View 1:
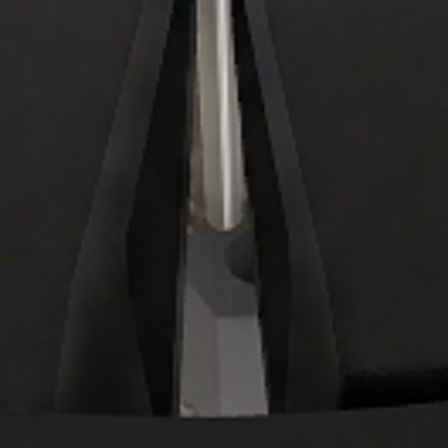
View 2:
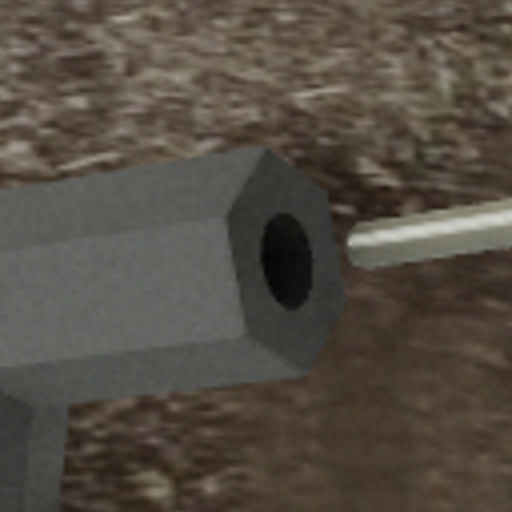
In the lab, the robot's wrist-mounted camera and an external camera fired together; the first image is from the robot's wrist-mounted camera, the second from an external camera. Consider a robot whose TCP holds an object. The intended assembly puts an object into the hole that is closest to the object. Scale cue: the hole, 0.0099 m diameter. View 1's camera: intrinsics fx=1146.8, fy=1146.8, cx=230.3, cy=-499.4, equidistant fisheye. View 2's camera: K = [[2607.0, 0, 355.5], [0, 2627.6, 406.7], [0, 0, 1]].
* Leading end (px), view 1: (224, 220)
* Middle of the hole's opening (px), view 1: (262, 256)
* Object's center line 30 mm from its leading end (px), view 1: (218, 57)
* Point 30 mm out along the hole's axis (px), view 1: (264, 101)
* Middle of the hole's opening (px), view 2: (287, 260)
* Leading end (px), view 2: (354, 247)
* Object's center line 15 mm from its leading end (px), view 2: (485, 226)
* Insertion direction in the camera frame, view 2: [-0.86, 0.09, 0.51]
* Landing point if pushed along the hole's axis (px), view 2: (314, 252)
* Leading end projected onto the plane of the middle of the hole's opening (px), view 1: (225, 241)

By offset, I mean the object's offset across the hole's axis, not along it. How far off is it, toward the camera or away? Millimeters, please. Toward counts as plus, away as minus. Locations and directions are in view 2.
-5.5 mm

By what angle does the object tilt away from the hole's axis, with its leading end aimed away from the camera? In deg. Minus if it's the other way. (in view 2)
-1
